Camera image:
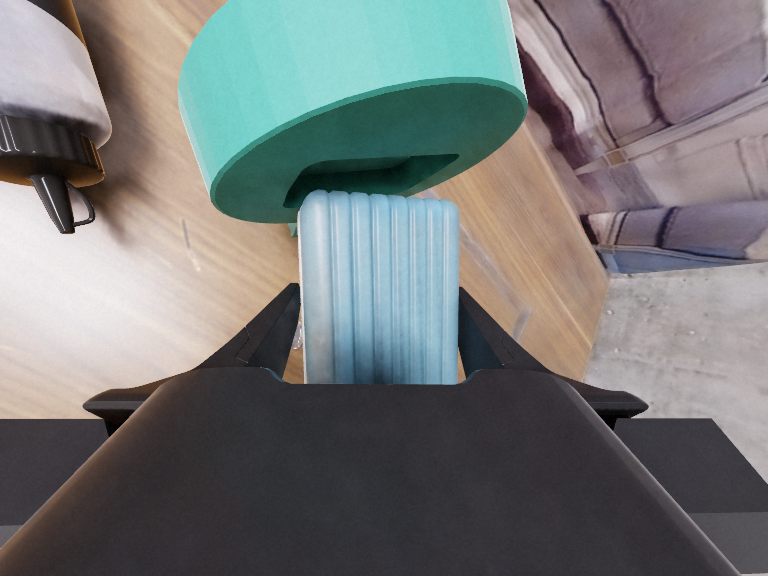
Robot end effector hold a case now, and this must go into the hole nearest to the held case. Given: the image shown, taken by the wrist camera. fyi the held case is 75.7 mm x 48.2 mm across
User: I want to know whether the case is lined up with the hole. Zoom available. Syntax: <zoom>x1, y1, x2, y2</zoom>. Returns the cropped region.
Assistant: <zoom>250, 80, 600, 430</zoom>
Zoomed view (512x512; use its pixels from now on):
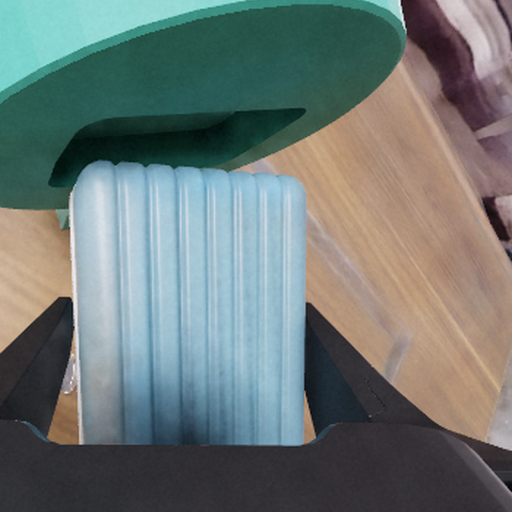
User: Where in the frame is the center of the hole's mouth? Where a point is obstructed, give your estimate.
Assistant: [177, 149]
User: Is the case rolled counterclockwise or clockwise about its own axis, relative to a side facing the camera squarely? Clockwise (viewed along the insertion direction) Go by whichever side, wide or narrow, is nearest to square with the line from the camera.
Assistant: Clockwise
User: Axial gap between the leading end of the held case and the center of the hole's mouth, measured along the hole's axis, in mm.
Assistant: 8.6 mm
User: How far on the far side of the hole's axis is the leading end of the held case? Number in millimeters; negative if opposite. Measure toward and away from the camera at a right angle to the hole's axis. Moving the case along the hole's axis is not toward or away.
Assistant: 3.3
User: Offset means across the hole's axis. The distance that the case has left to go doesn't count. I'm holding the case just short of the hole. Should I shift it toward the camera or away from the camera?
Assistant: I should shift it toward the camera.
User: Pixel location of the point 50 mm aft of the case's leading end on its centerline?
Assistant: [185, 321]
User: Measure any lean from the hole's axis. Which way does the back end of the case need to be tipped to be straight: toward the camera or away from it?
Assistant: The back end needs to be tipped away from the camera.
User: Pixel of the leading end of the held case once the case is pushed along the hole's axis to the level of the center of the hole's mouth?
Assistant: [176, 152]
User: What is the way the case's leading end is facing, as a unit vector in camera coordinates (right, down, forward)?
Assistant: [-0.01, -1.00, -0.09]
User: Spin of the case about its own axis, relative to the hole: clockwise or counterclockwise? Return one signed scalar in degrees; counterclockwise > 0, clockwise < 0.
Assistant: 12
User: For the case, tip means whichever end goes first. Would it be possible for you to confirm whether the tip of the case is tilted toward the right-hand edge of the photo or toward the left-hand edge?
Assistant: It is tilted toward the right-hand edge.
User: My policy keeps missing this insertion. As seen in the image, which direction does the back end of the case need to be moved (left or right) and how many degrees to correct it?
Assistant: Right, 15 degrees
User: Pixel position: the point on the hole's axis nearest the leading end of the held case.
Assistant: [184, 175]
